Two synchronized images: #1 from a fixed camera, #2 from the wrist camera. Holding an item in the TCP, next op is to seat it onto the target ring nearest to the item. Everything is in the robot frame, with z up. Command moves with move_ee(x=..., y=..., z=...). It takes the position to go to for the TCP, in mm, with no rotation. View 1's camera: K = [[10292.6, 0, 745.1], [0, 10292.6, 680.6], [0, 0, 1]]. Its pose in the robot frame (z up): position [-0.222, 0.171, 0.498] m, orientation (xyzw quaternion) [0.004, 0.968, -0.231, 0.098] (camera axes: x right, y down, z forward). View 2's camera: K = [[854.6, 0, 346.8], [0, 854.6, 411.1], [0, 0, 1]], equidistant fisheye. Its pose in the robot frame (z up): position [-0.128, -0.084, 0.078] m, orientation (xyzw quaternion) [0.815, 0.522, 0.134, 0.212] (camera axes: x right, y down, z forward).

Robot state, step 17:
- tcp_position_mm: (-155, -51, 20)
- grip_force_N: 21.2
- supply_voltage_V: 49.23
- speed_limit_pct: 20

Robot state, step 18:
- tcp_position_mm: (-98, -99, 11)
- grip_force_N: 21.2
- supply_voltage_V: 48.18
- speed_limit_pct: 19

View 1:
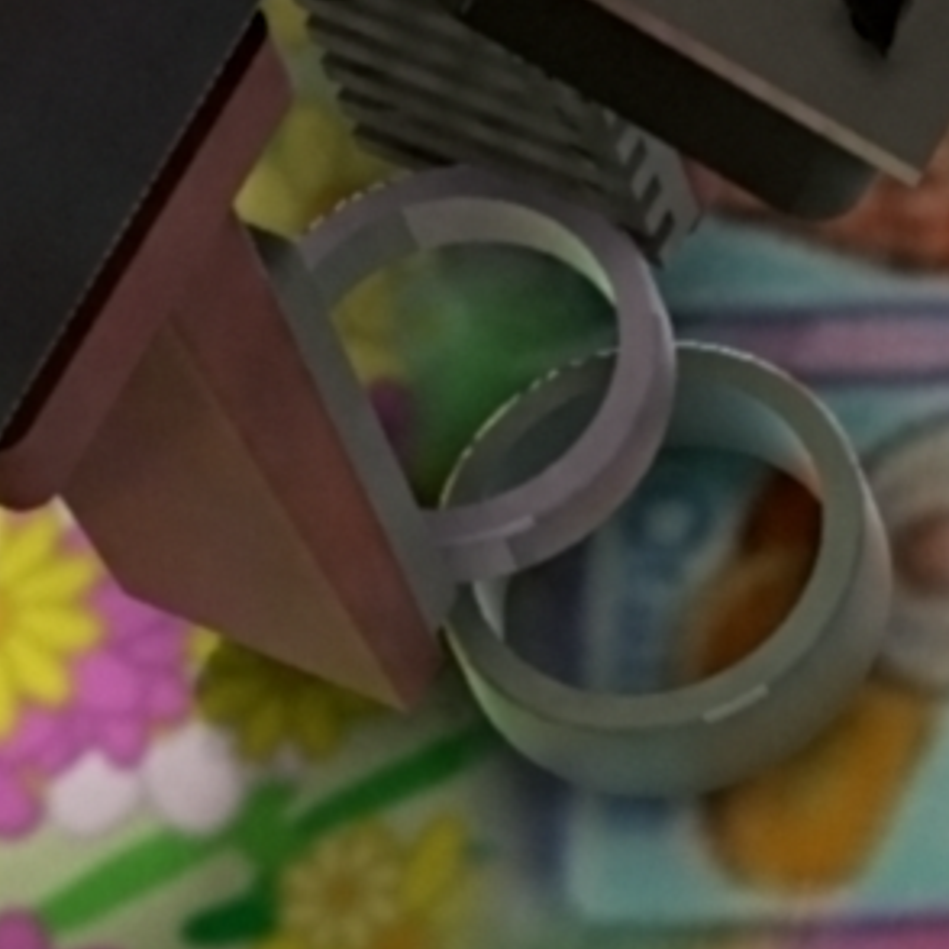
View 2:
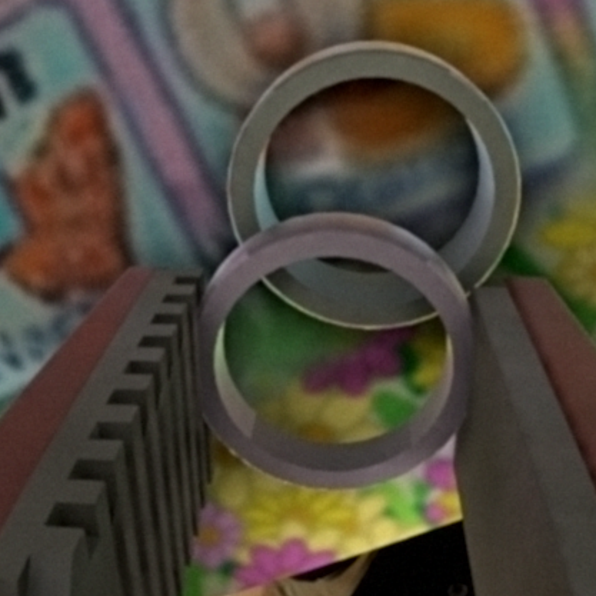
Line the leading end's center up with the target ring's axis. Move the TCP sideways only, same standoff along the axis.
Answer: move_ee(x=-108, y=-91, z=11)

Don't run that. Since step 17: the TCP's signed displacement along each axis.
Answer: (57, -48, -9)

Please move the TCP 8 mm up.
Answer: move_ee(x=-98, y=-99, z=19)
